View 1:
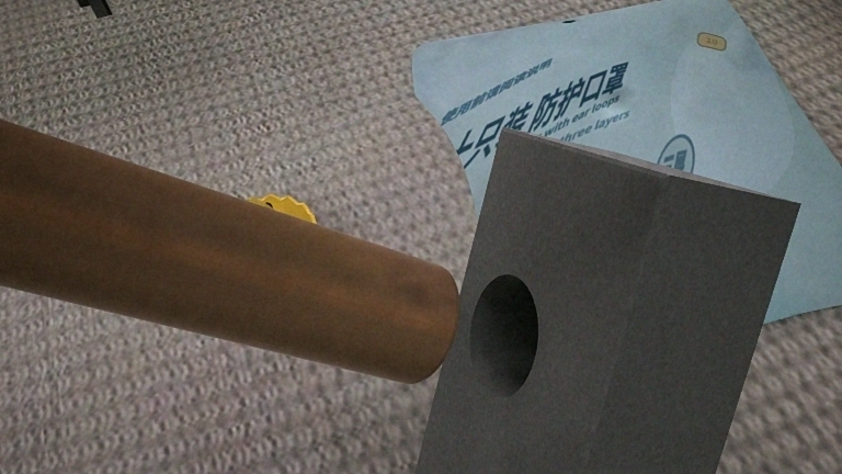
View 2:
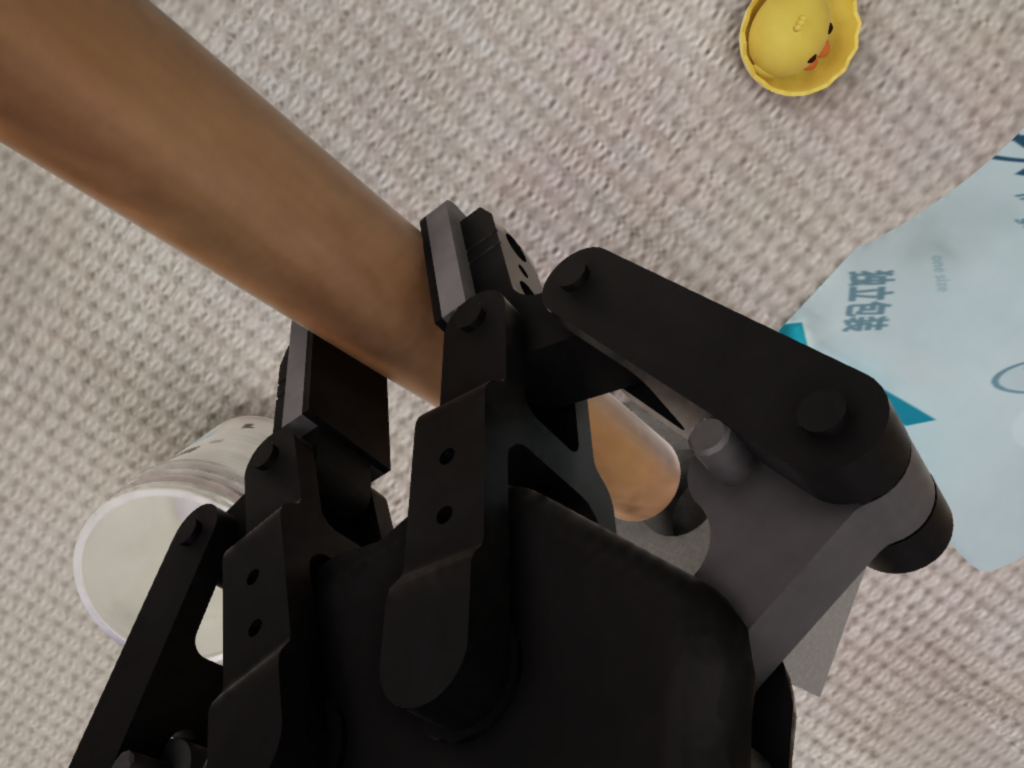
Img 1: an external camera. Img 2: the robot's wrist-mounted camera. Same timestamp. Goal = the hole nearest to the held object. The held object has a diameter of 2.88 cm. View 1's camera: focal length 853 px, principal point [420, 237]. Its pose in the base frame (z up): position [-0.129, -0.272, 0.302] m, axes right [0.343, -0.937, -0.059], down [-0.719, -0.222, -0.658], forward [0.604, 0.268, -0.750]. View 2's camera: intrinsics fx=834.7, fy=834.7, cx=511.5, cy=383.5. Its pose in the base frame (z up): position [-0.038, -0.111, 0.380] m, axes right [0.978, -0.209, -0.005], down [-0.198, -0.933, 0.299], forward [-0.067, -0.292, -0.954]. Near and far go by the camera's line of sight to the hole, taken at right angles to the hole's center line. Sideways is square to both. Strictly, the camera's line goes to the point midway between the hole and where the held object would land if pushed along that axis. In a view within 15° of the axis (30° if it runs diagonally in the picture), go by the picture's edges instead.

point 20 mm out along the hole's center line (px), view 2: [646, 469]
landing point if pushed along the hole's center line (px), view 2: [678, 505]
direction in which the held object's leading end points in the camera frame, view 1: [0.81, 0.28, 0.51]
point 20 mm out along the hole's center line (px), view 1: [432, 329]
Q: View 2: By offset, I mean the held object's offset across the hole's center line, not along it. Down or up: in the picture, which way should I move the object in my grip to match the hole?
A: up
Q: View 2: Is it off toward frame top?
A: No
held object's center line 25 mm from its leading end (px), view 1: [333, 298]
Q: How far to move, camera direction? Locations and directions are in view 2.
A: 3 mm away from the camera.
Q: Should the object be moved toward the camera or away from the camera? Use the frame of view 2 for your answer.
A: away from the camera
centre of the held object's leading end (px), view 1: [425, 324]
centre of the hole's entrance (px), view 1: [501, 335]
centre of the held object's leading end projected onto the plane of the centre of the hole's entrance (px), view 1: [513, 333]
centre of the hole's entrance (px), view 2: [677, 491]
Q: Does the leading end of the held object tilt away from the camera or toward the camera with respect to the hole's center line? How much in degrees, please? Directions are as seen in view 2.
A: 10° away
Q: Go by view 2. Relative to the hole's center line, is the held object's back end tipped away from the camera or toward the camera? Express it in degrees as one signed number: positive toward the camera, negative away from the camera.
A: 10
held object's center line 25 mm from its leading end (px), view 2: [604, 452]
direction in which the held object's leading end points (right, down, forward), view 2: [0.52, 0.38, 0.76]
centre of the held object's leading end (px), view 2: [638, 477]
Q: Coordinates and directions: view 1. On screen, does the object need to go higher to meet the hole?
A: No
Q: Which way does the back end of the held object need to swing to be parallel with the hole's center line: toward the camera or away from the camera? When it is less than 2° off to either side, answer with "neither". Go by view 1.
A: away
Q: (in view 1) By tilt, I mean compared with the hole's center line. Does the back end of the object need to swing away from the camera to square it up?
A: Yes
